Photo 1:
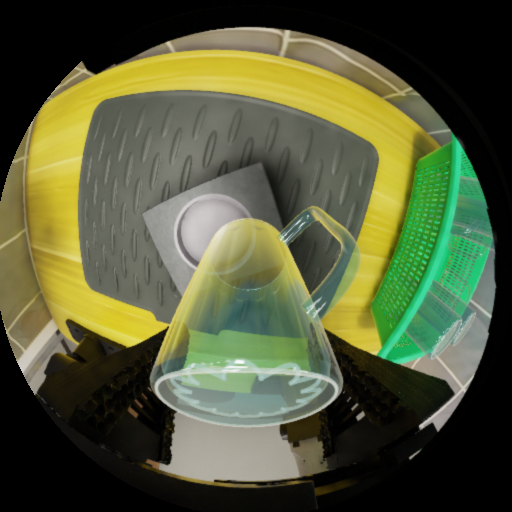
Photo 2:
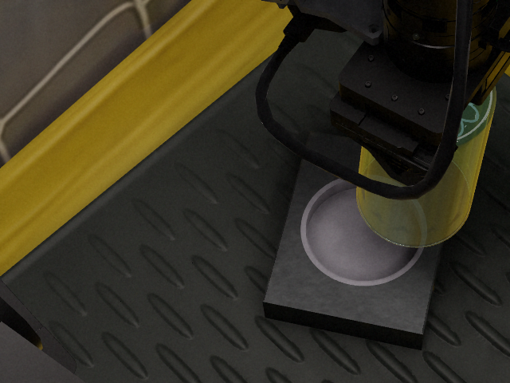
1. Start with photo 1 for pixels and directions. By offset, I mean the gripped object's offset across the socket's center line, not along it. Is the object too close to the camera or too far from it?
Too far
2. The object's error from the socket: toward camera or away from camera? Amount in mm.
Away from camera, 8 mm.
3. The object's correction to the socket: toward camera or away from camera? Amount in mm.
Toward camera, 8 mm.
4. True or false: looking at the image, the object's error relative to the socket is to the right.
True
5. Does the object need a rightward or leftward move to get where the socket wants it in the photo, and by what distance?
Leftward, 37 mm
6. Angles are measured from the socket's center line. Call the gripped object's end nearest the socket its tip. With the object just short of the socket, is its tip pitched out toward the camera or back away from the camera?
Out toward the camera
